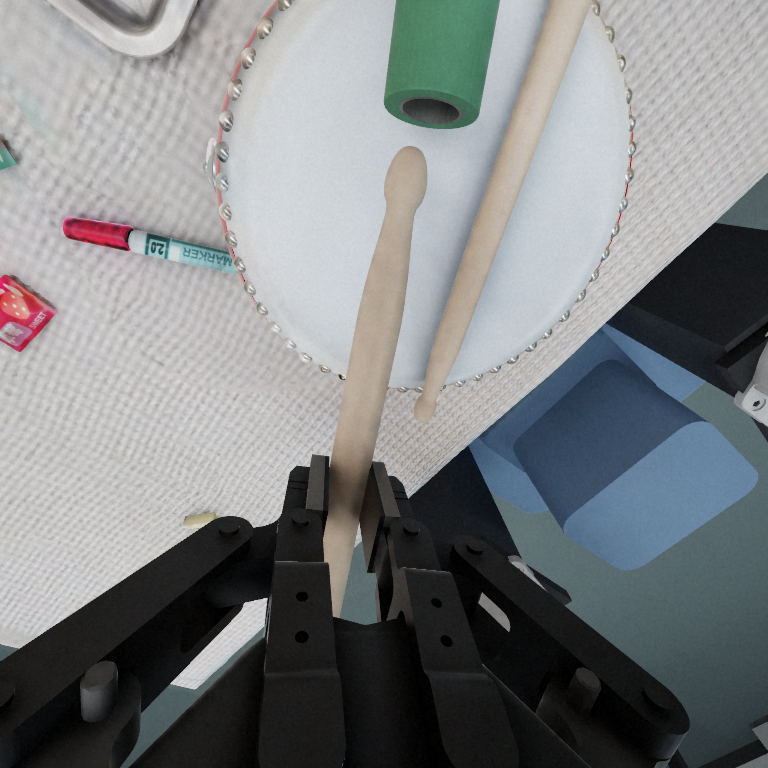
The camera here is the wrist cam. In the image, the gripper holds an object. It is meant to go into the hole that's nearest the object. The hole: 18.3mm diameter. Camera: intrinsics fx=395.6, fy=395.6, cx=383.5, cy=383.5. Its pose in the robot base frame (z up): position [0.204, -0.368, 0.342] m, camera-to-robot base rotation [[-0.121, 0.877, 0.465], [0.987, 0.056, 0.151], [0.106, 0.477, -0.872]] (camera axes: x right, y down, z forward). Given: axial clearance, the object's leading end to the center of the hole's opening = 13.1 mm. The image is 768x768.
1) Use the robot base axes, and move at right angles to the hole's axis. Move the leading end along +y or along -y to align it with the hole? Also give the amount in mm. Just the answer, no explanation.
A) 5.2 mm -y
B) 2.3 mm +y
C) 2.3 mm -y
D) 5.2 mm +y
D

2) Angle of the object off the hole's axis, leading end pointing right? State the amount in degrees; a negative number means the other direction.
3.0

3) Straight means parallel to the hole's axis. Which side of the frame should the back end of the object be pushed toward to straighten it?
Right

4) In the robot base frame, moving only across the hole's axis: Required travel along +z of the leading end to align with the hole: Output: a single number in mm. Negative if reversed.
-7.4

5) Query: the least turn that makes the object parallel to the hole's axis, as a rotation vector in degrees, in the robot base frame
[-1, 0, 3]

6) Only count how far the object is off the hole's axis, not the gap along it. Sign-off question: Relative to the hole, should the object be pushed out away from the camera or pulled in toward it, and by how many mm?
Out away from the camera, 8.4 mm

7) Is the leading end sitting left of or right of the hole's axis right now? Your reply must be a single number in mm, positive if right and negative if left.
-3.8

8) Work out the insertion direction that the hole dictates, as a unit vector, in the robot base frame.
[-0.98, 0.05, -0.20]

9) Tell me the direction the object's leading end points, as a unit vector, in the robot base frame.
[-0.97, 0.10, -0.21]

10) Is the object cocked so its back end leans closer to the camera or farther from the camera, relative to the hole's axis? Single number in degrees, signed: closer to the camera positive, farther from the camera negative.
1.0

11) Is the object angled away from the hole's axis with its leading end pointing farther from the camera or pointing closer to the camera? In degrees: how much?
Farther, 1.0°

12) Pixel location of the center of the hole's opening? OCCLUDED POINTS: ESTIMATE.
[430, 111]

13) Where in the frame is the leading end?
[412, 147]

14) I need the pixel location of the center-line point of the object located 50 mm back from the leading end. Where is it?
[381, 309]

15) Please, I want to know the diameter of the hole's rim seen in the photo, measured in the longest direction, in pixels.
57 px

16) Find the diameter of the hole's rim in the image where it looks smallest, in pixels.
23 px

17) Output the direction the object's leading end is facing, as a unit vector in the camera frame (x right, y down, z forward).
[0.19, -0.95, -0.26]

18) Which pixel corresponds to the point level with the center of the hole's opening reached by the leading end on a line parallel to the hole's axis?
[420, 98]
